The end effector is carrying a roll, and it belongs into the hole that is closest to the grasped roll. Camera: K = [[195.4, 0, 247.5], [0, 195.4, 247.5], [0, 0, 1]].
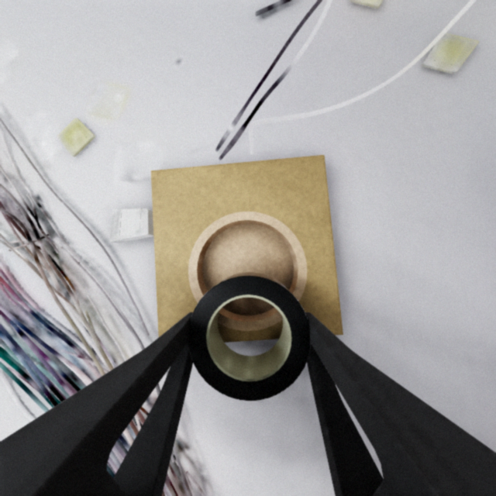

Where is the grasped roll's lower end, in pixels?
[250, 322]

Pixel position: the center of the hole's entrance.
[247, 270]

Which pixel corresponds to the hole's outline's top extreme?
[247, 220]

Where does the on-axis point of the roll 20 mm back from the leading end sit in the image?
[248, 337]

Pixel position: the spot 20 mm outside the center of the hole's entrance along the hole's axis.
[245, 272]

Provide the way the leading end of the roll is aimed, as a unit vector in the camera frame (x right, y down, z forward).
[0.04, 0.04, 1.00]

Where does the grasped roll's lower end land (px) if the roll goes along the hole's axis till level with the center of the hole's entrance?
[250, 320]

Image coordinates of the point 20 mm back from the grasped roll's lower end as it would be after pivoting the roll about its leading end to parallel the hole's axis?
[249, 336]

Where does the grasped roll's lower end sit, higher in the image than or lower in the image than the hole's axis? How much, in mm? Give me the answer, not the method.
Lower, 29.5 mm

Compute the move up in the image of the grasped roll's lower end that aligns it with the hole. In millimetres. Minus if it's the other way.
29.5

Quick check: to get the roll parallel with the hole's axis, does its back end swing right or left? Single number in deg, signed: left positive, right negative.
-0.4
